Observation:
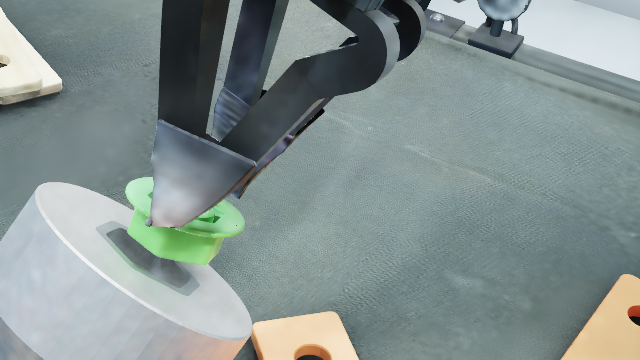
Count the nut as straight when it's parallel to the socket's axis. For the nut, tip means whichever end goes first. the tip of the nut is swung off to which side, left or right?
right
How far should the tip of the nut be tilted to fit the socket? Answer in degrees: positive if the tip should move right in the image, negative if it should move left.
-15°
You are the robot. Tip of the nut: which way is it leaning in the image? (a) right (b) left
a
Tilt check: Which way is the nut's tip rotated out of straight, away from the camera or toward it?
The tip is rotated 8° away from the camera.
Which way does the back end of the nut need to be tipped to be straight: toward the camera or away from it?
The back end needs to be tipped away from the camera.
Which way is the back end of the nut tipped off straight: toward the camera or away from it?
The back end is tipped toward the camera.
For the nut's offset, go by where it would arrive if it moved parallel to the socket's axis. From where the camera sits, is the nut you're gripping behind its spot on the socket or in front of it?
Behind
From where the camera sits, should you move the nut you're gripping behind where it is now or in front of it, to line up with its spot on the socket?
In front
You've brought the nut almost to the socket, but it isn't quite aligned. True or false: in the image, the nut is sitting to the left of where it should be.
False
